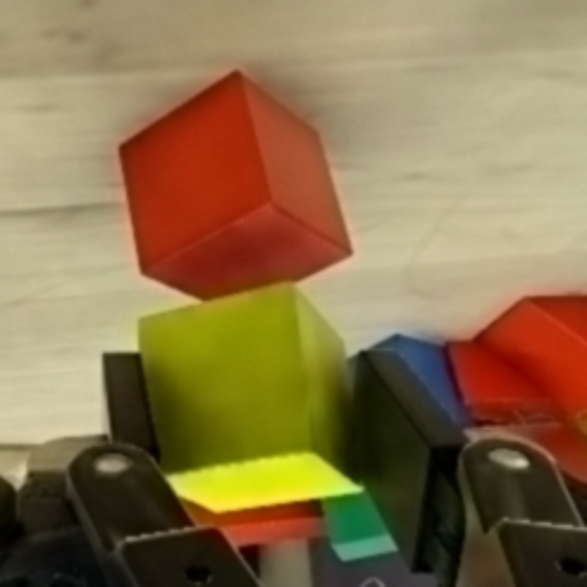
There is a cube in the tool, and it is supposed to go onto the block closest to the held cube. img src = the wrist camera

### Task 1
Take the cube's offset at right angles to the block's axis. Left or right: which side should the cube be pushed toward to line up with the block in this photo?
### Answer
right
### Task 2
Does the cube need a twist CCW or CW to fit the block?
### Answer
It needs a 12.3° twist CCW.
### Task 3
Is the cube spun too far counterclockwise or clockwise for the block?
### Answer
Clockwise
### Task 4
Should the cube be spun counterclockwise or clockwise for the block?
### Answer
Counterclockwise
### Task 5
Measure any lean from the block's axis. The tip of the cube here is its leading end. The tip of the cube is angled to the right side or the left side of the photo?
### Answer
It is angled to the right side.
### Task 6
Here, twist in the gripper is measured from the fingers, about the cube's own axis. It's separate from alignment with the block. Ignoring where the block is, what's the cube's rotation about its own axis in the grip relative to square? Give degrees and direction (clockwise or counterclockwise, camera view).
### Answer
31.1° counterclockwise
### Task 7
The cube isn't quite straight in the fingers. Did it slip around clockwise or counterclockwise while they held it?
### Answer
It slipped around counterclockwise, 31.1 degrees.
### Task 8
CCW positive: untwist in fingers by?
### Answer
-31.1°
